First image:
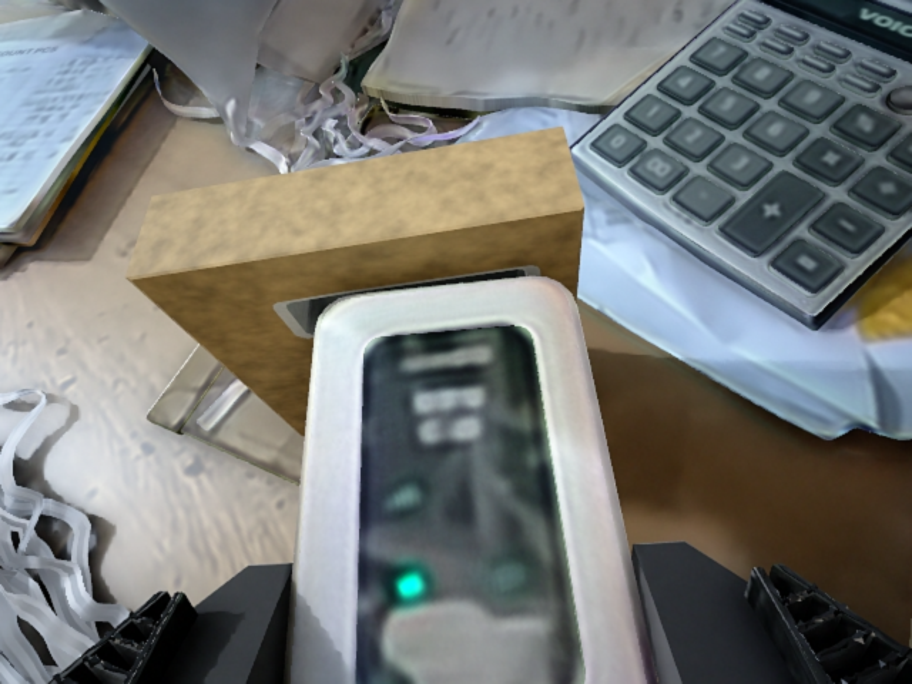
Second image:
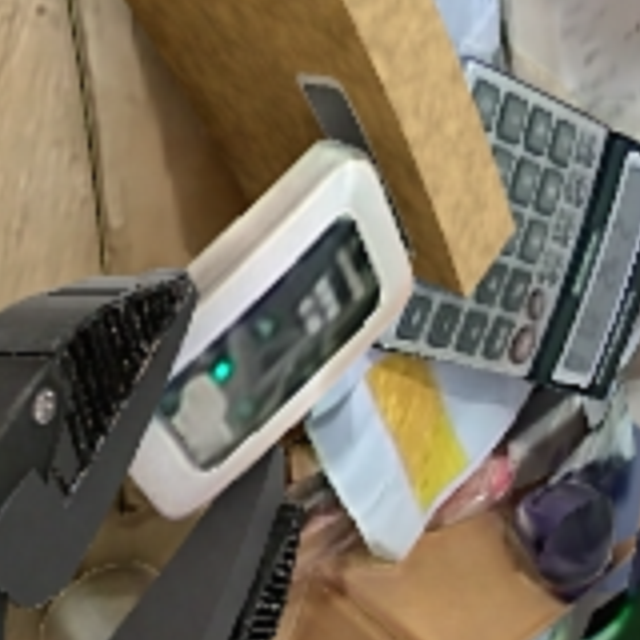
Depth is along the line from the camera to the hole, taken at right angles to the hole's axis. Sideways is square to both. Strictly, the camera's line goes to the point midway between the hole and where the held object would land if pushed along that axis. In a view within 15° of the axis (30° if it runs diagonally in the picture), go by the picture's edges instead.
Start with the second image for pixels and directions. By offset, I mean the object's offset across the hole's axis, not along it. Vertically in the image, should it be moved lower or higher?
Higher
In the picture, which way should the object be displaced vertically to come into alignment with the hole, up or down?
Up
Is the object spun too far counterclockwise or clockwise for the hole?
Clockwise
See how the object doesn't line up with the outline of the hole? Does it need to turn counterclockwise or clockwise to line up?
counterclockwise
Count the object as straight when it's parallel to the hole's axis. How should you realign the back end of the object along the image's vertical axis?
Tilt it down
